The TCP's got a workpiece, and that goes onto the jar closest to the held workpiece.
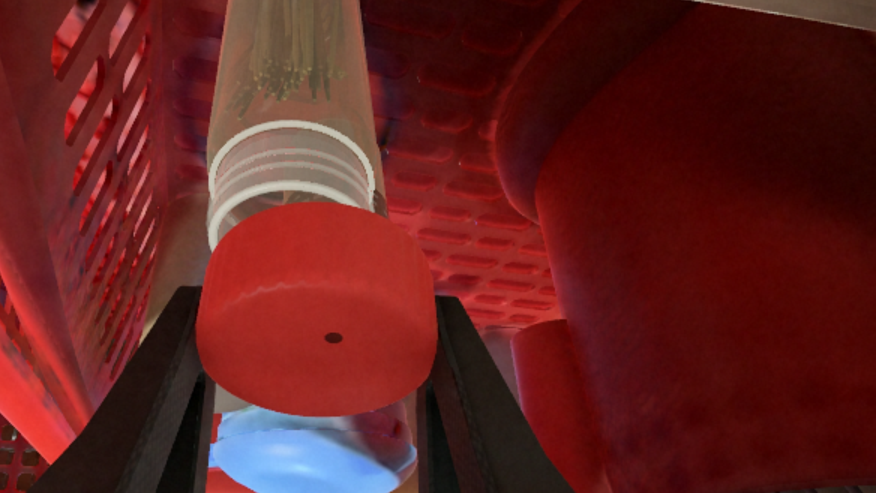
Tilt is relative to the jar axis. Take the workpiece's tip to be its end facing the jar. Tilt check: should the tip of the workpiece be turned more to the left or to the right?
left

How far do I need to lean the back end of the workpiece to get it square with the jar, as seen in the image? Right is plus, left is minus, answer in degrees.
3°

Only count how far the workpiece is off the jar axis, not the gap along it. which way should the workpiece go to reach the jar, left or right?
left

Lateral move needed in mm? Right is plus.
-5.4 mm

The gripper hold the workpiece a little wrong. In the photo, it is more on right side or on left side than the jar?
Right side

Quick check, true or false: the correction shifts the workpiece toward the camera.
False

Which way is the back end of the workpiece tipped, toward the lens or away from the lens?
Toward the lens

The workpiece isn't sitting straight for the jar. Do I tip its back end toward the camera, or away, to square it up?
Away
